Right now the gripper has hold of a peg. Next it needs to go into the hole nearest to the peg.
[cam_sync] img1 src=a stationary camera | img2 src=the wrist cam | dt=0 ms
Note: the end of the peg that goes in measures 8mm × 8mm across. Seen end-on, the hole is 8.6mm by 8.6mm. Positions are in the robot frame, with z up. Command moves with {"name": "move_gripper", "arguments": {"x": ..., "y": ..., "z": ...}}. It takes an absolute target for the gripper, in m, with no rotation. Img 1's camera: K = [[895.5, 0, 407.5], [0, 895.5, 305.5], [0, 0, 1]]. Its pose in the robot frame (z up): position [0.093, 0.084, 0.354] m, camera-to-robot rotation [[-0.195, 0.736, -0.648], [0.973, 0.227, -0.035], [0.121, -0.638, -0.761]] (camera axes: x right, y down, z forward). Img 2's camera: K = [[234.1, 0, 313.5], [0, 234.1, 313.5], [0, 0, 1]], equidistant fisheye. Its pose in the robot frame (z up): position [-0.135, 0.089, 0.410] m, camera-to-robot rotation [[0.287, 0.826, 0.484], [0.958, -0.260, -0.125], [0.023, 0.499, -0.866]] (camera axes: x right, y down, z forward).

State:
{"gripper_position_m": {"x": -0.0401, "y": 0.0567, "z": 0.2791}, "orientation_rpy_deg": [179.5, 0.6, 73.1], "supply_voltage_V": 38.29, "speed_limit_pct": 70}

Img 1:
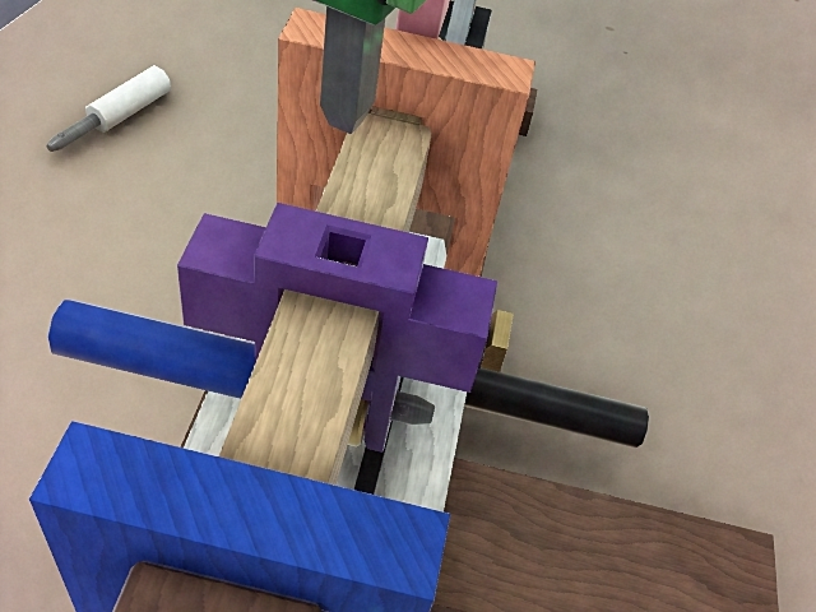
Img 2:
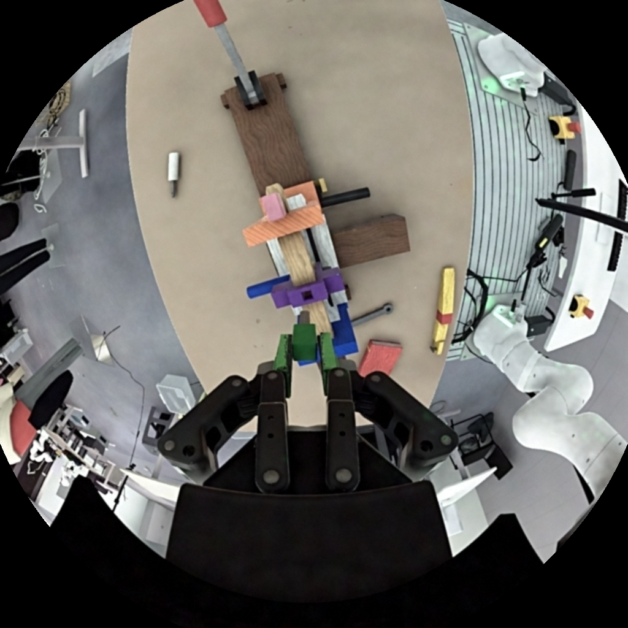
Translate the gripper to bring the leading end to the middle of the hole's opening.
{"name": "move_gripper", "arguments": {"x": -0.0394, "y": 0.0587, "z": 0.2457}}
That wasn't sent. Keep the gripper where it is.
{"name": "move_gripper", "arguments": {"x": -0.0401, "y": 0.0567, "z": 0.2791}}
